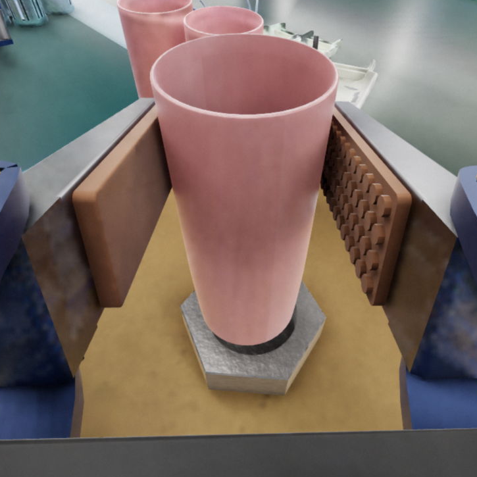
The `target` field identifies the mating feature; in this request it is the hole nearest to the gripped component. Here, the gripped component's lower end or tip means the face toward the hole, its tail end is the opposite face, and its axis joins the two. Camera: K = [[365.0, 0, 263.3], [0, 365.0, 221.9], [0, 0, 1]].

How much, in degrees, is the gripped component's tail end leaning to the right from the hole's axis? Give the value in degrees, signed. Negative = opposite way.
-1

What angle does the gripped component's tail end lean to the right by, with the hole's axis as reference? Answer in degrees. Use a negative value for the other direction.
-1

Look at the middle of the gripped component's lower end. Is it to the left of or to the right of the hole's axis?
Left

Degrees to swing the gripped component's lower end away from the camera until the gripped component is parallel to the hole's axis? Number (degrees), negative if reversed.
1

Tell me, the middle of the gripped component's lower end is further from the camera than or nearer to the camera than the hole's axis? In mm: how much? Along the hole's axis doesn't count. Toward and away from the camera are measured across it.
Nearer, 3.6 mm

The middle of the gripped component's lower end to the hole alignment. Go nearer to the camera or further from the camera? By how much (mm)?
Further, 3.6 mm

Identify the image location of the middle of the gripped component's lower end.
(247, 302)

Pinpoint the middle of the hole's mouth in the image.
(252, 311)

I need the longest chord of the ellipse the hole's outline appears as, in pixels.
89 px

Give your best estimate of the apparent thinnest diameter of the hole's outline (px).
81 px

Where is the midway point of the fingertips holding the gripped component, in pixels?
(246, 141)

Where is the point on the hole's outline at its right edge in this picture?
(297, 311)

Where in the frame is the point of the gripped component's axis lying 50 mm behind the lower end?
(246, 211)

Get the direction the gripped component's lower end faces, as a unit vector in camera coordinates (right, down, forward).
[-0.03, 0.68, 0.73]

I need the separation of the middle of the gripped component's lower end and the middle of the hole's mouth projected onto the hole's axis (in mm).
13.6 mm

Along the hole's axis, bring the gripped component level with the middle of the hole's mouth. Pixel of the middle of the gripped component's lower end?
(247, 318)
